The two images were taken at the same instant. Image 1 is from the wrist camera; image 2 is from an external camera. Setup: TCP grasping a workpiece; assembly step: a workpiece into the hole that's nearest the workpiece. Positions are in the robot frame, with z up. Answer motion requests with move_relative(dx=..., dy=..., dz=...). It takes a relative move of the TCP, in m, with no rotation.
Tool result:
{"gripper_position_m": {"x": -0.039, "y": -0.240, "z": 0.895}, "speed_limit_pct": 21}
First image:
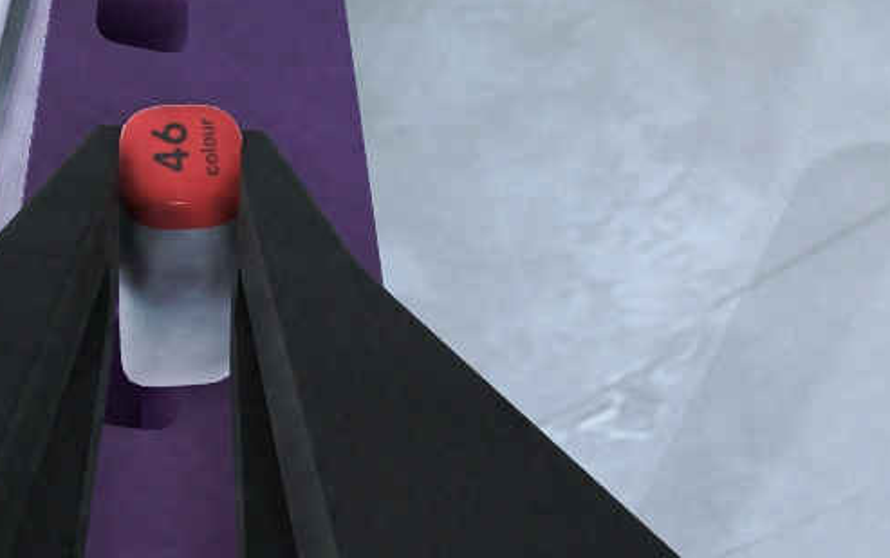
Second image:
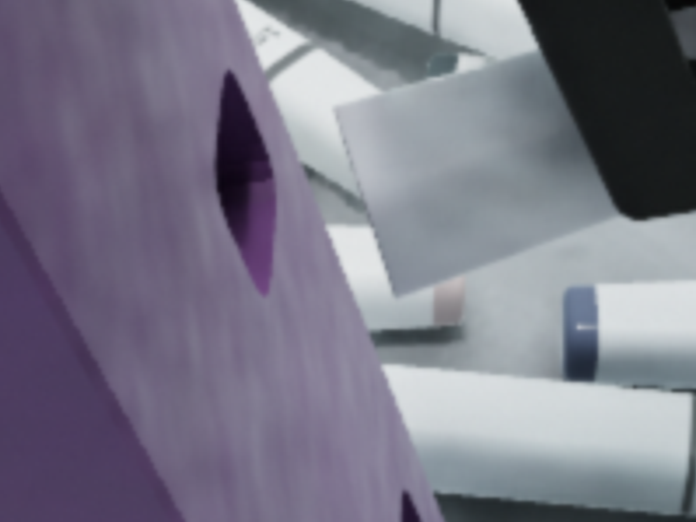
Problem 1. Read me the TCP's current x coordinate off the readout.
-0.039
